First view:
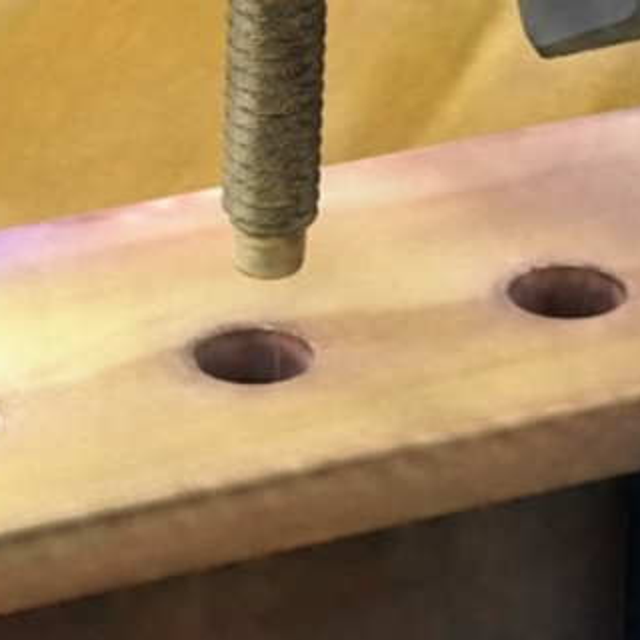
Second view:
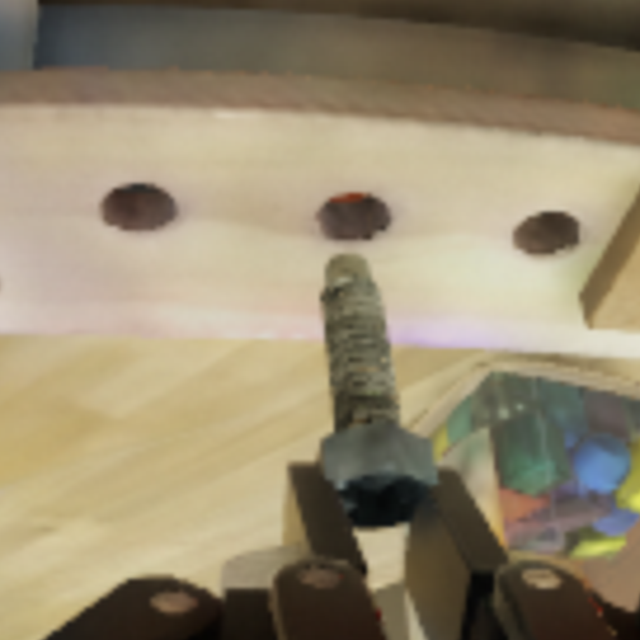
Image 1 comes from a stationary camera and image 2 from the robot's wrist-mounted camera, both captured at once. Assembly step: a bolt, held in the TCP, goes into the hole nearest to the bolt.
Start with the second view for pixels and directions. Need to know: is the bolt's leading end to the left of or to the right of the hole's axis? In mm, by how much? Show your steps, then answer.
Leading end at [346, 266], hole at [352, 218]
Gap along the axis ≈ 11.2 mm
Pushed straight in, it lands at [341, 220]
Its miss has a component of 11.9 px left
Scale that way ≈ 5.22 px/mm
Offset = 11.9 / 5.22 = 2.3 mm
Answer: 2.3 mm left
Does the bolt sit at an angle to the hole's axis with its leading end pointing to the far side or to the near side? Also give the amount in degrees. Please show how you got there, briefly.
Leading end at [346, 266]
50 mm back along its center line: [375, 498]
If it were straight, that would be at [372, 511]
The difference has a component of 11.3 px to the near side
At about 2.59 px/mm, that's 11.3 / 2.59 = 4.4 mm
Its back end leans asin(4.4 / 50) = 5° that way, so its leading end points to the far side
Answer: 5° to the far side
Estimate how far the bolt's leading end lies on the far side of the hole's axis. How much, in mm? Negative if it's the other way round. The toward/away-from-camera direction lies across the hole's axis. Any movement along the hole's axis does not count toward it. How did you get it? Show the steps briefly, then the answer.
The second view: leading end at [346, 266], hole at [352, 218]
The first view: leading end at [268, 263], hole at [254, 354]
Let g be the gap along the axis, d the offset away from the second view's camera, and s the offset to the right in the second view
s ≈ -2.3 mm
In the second view it looks 8.7 mm out along the axis: 0.77 g + 0.64 d = 8.7
In the first view it looks 1.7 mm across the axis (right is positive): -0.6 d - 0.8 s = 1.7
Solving: g = 11.1 mm, d = 0.2 mm
Answer: +0.2
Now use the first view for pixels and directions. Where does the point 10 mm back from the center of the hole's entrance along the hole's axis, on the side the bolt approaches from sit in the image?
[253, 279]
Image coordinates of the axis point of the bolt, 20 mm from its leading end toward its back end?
[273, 115]
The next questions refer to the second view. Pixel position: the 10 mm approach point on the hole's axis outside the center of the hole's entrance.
[358, 259]
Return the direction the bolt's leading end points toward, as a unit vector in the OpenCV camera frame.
[0.00, -0.88, 0.47]
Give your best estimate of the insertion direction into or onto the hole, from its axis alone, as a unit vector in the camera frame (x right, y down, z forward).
[0.00, -0.92, 0.39]
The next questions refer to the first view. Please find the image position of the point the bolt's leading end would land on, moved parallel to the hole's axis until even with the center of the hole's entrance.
[269, 348]
